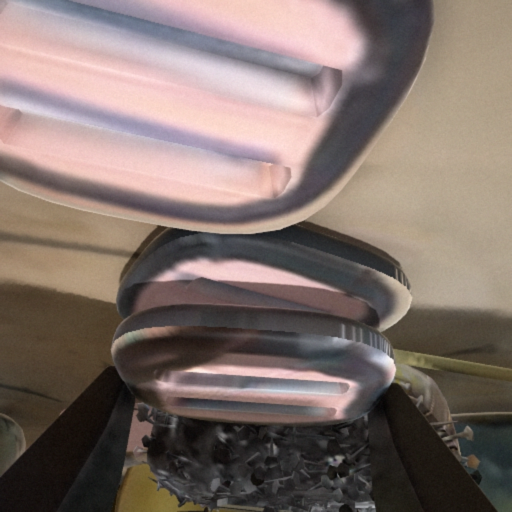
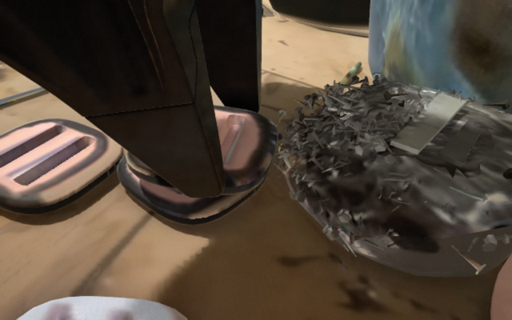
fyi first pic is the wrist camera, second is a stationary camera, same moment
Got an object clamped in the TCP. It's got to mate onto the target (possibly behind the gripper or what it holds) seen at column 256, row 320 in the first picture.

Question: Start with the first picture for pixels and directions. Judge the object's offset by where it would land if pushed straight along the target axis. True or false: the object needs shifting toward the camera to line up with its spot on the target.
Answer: True

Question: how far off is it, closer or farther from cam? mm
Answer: farther, 4 mm

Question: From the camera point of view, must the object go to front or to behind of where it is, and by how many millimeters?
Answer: To front, 4 mm

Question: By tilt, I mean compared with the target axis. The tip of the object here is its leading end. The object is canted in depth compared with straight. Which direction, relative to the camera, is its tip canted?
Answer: Away from the camera

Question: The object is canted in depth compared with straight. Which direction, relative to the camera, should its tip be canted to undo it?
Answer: Toward the camera
